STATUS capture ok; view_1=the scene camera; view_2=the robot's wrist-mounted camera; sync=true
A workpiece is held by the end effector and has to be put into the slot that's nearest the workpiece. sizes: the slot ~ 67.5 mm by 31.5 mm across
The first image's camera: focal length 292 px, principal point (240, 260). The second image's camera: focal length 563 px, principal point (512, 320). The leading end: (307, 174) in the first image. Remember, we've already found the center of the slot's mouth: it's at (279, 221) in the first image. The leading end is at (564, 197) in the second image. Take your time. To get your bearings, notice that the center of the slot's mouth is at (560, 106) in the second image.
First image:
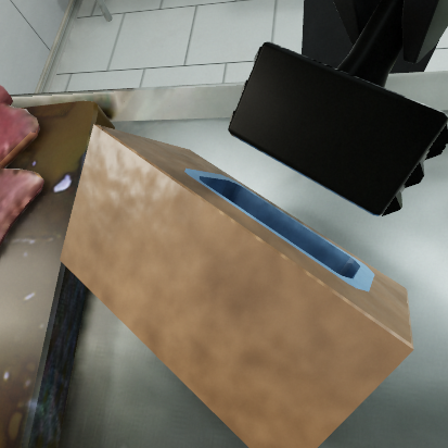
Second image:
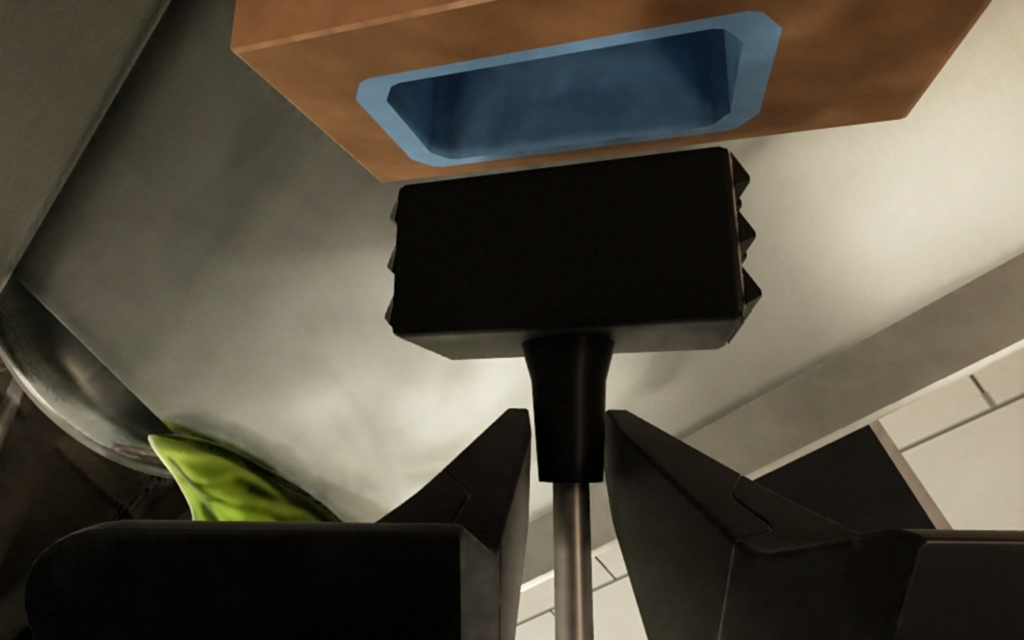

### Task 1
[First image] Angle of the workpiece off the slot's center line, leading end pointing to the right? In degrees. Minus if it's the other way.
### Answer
1

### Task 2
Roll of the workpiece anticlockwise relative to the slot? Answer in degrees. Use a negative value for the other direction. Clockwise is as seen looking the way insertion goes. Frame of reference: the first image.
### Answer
-1

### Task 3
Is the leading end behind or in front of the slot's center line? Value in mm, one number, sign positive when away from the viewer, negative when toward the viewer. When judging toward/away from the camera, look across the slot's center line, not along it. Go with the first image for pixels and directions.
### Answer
1.8

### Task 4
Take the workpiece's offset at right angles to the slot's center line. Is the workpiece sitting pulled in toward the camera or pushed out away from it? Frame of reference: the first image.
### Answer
Pushed out away from the camera, 1.8 mm.

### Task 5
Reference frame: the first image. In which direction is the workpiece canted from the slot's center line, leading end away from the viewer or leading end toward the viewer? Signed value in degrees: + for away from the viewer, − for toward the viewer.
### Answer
1

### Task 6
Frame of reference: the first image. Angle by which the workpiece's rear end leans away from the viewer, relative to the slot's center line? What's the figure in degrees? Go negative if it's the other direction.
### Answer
-1

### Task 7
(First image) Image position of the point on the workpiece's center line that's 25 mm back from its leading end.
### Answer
(346, 104)

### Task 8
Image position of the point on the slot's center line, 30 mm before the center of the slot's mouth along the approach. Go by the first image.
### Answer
(322, 146)

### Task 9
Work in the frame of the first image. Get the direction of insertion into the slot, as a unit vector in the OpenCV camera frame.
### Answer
[-0.45, 0.80, 0.39]

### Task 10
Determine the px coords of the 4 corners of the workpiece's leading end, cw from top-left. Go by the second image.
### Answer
(392, 182), (735, 139), (718, 211), (447, 237)

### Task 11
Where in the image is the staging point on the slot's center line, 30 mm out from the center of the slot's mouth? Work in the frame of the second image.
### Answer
(561, 245)

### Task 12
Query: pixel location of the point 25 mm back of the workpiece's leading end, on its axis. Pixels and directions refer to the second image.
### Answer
(567, 318)

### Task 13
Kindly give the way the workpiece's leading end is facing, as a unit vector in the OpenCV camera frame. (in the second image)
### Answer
[0.00, -0.97, 0.22]

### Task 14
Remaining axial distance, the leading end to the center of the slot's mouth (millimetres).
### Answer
19.3 mm

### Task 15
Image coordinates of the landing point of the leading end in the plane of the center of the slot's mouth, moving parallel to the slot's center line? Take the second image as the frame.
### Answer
(563, 111)

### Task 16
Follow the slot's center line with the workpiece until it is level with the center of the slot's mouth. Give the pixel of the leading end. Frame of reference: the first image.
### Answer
(280, 220)

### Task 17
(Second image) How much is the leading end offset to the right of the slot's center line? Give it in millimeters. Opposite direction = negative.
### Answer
0.6
